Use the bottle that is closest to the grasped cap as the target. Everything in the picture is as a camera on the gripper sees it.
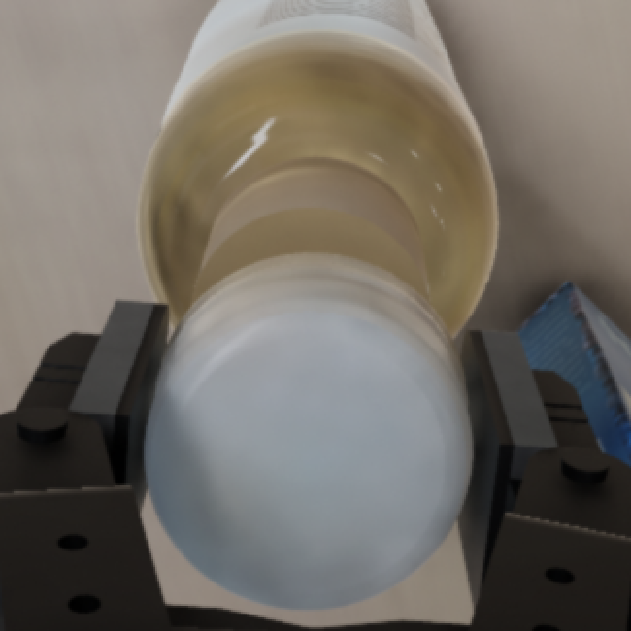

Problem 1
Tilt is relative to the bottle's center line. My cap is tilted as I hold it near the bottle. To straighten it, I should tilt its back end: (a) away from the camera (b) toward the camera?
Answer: a
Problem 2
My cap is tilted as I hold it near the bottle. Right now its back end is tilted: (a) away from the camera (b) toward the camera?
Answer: b
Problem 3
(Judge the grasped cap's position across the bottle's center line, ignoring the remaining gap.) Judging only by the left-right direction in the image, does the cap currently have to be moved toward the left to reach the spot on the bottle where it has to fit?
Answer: Yes
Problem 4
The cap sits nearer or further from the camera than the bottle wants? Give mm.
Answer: Further, 3.2 mm.
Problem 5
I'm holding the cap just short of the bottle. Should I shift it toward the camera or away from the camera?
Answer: I should shift it toward the camera.
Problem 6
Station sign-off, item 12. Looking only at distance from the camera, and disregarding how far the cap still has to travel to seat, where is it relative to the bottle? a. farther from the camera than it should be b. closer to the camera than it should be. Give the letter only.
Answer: a
